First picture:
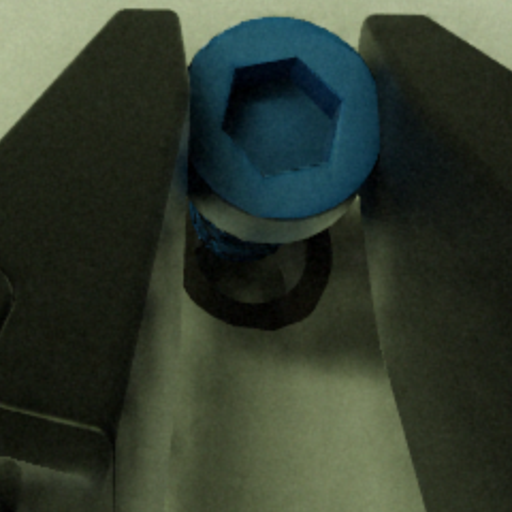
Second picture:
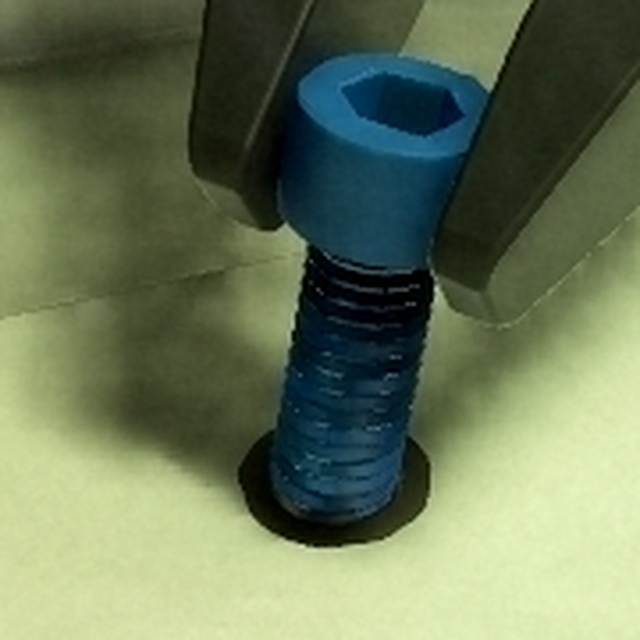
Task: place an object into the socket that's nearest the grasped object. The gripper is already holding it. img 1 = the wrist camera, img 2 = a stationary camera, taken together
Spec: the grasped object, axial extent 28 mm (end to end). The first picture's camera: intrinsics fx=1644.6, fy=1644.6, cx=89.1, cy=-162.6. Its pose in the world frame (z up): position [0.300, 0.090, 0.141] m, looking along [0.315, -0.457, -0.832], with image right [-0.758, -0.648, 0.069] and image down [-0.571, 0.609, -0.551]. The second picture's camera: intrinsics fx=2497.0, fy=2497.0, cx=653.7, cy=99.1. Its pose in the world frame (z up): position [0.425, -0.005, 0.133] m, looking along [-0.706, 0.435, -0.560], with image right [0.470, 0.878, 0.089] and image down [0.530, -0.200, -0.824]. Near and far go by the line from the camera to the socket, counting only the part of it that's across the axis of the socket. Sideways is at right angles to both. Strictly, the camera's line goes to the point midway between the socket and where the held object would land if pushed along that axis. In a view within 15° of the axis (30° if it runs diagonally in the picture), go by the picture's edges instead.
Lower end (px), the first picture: [241, 207]
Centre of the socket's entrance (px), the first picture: [250, 247]
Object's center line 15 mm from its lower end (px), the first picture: [260, 163]
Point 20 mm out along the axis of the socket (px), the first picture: [295, 144]
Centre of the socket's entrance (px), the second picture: [336, 477]
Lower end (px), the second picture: [331, 482]
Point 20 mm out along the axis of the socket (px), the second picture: [342, 236]
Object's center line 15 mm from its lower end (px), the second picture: [368, 287]
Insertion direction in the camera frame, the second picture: [-0.09, 0.82, 0.56]
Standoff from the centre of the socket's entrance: 2 mm
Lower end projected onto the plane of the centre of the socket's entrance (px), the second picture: [331, 504]
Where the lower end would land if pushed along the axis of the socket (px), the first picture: [238, 216]
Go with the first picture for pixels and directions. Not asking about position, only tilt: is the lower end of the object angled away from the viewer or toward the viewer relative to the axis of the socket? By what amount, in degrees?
10° away
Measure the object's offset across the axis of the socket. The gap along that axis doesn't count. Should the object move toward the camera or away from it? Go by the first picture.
toward
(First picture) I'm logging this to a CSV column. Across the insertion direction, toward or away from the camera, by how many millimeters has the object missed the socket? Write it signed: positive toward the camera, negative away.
-2
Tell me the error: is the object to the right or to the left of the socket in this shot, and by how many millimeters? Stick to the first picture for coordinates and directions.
To the left, 2 millimeters
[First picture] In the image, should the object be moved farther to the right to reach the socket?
Yes
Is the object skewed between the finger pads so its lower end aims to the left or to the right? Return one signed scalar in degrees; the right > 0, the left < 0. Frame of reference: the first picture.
0
